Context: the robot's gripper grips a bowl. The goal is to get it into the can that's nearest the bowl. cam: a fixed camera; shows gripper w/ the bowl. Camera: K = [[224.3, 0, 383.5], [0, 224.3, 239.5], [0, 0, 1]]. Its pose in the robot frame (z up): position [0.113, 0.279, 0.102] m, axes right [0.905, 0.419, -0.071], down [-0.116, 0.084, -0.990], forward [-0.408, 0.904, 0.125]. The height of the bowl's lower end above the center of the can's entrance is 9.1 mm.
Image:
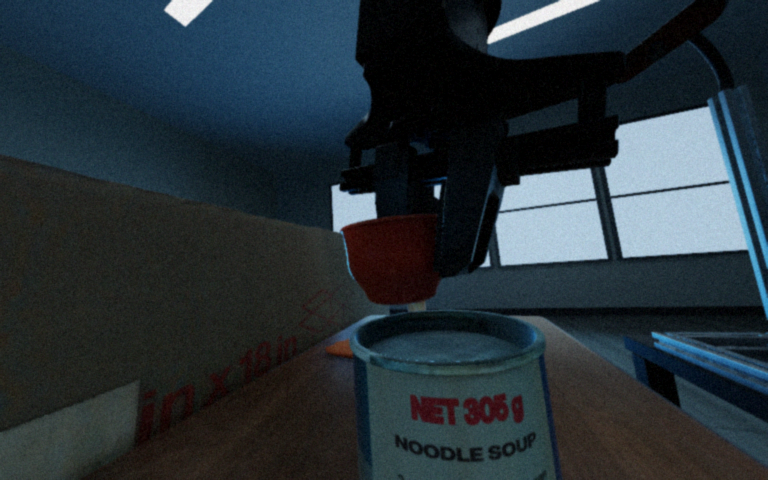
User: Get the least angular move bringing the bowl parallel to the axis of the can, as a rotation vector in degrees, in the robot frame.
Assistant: [-3, 0, 0]
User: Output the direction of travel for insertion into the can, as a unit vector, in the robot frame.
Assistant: [0.00, 0.00, -1.00]
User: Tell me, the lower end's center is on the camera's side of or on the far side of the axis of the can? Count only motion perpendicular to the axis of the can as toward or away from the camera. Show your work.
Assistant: Lower end at x=402, y=298, can at x=437, y=326
Gap along the axis ≈ 9.1 mm
Pushed straight in, it lands at x=404, y=320
Its miss has a component of 7.3 px away from the camera
Scale that way ≈ 0.64 px/mm
Offset = 7.3 / 0.64 = 11.4 mm
=> far side
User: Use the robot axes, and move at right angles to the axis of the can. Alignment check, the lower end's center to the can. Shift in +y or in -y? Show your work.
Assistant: Move right ≈ 12.8 mm, along [0.96, 0.29, 0.00]
Move away from the camera ≈ -11.4 mm, along [-0.29, 0.96, 0.00]
y: 12.8 × 0.29 + -11.4 × 0.96 = -7.2 mm
=> -y
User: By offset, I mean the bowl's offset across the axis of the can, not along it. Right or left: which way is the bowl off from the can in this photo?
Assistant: It's off to the left.
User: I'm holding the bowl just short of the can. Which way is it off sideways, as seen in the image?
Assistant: Left.
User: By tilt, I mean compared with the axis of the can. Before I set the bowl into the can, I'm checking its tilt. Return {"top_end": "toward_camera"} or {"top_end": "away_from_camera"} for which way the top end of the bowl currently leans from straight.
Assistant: {"top_end": "toward_camera"}
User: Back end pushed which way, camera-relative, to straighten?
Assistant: Away from the camera.
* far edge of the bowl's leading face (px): x=403, y=293
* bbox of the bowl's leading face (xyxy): [368, 292, 436, 307]
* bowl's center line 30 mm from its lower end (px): x=395, y=229
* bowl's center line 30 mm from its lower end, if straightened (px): x=396, y=229
